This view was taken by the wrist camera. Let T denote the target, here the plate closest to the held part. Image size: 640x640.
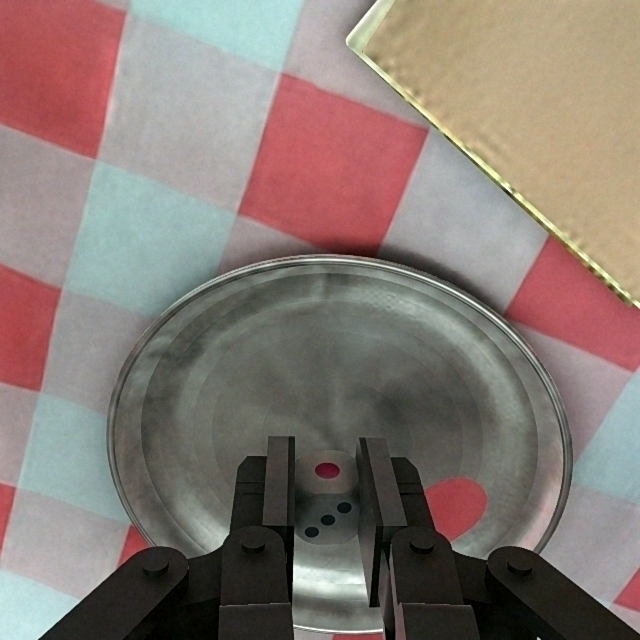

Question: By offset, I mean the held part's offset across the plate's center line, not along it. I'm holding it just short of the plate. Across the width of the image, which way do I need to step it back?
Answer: To the right.
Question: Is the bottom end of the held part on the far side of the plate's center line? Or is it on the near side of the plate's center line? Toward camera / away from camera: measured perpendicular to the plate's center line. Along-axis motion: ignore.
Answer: Near side
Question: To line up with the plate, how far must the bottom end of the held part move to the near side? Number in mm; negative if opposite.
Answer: -14
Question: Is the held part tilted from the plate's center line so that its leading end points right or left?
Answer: Left
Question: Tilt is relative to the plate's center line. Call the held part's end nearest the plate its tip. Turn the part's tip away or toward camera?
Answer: away
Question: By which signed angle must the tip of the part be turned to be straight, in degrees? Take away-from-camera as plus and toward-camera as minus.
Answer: +2.3°
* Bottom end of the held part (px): x=325, y=475
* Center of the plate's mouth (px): x=332, y=471
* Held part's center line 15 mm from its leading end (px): x=327, y=514
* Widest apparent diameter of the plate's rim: 444 px
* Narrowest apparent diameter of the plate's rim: 361 px
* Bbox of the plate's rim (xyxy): [117, 265, 559, 629]
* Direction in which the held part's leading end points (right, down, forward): [-0.04, -0.47, 0.88]
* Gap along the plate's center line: 21 mm
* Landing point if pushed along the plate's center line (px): x=331, y=430
